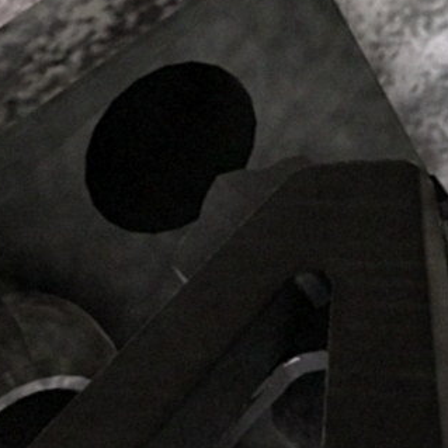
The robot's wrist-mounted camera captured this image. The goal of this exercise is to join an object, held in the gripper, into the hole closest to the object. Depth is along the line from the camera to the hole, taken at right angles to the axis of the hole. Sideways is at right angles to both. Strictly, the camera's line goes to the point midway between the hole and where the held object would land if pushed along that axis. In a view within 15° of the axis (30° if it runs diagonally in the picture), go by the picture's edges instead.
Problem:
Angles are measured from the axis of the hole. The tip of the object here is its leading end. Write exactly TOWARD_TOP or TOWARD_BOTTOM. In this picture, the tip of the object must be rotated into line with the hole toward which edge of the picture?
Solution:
TOWARD_TOP

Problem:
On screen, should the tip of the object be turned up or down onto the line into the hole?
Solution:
up

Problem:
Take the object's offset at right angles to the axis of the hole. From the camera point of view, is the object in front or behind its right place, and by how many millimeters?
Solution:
Behind, 1.7 mm

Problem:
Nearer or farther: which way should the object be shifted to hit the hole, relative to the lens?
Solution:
Nearer

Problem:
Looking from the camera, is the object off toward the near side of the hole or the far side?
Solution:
Far side
